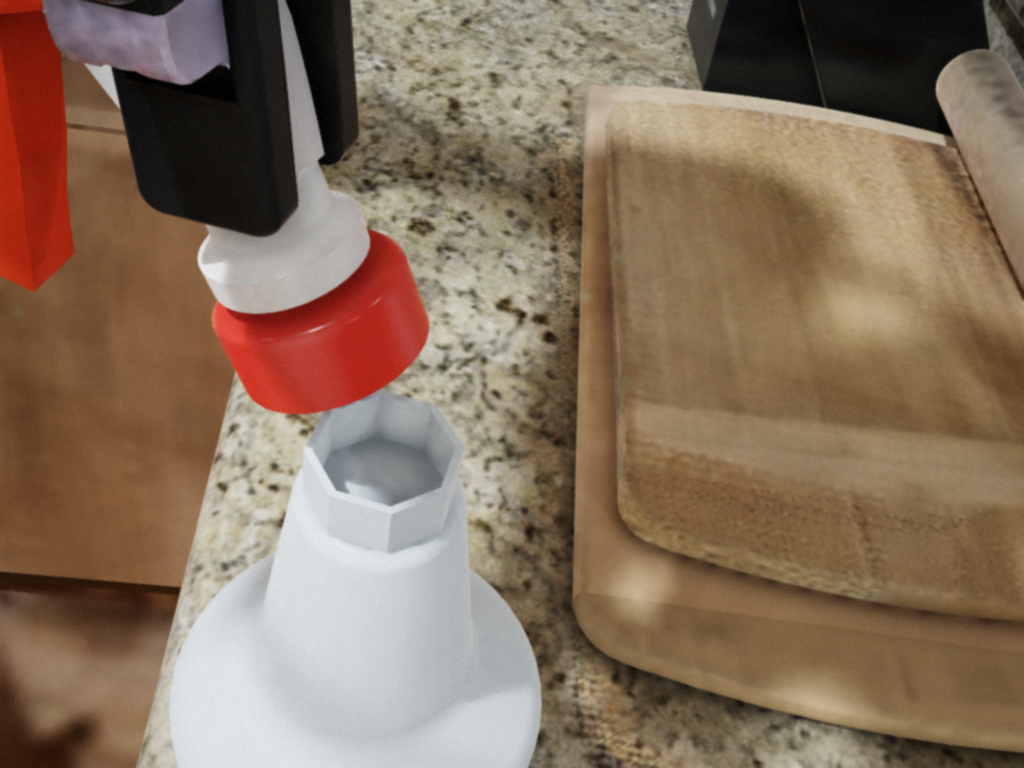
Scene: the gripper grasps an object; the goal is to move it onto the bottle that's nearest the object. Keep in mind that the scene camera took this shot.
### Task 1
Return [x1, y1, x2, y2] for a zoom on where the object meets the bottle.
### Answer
[140, 120, 550, 530]
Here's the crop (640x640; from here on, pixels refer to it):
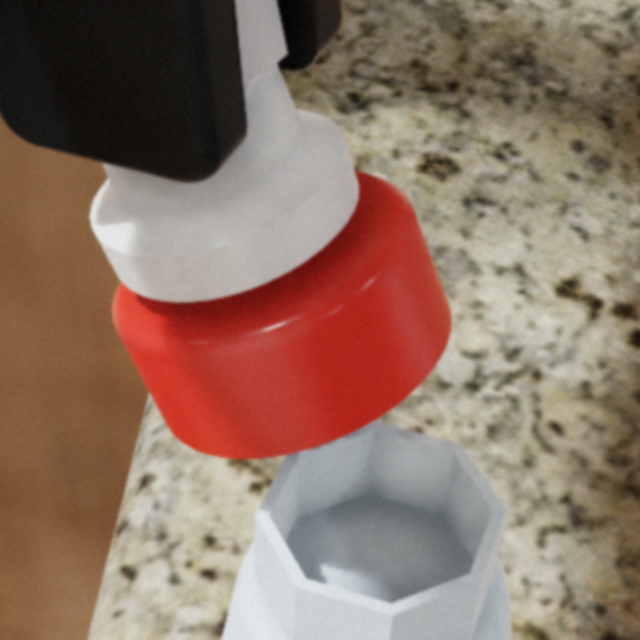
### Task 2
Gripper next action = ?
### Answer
Tilt the object's upper end 22° right and 9° toward the camera, pivoting on its leading end. Shift the object 9.6 mm right and 10.7 mm toward the camera. Then push it straight on.
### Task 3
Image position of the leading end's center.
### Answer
(306, 356)
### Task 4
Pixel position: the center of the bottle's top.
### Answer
(382, 512)
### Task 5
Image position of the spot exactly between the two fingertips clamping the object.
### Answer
(180, 78)
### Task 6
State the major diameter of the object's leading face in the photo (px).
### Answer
306
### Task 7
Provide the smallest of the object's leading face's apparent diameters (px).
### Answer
163
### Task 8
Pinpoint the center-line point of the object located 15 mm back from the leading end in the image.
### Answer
(256, 244)
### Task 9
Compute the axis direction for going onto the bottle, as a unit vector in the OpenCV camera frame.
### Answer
[-0.15, 0.68, 0.72]
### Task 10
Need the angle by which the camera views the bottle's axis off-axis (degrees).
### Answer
40
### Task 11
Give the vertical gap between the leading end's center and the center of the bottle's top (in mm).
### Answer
12.6
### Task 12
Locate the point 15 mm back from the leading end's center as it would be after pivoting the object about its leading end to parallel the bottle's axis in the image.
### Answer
(311, 253)
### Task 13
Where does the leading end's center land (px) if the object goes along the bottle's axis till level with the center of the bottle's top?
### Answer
(302, 434)
